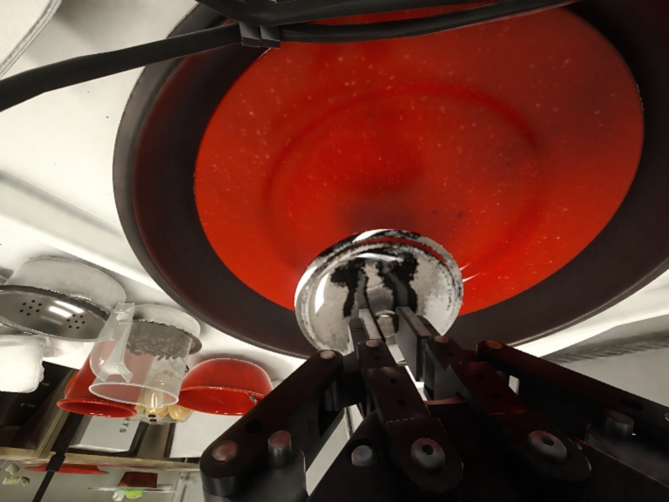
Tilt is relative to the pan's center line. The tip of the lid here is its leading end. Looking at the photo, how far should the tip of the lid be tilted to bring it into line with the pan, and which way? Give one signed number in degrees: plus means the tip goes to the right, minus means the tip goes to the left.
9°
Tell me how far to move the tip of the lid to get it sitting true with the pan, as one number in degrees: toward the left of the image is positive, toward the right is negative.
-9°
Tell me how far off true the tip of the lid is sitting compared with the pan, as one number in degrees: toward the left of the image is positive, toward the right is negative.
9°
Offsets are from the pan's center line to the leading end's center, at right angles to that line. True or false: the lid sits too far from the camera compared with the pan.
False
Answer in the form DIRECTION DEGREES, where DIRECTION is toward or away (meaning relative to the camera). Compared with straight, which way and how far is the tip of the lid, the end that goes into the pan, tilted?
away 21
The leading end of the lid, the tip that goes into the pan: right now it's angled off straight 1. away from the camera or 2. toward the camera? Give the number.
1
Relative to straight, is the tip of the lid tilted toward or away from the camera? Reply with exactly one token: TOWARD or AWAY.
AWAY
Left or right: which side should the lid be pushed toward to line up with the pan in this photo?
right
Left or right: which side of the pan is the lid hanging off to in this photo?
left
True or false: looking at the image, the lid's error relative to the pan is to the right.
False
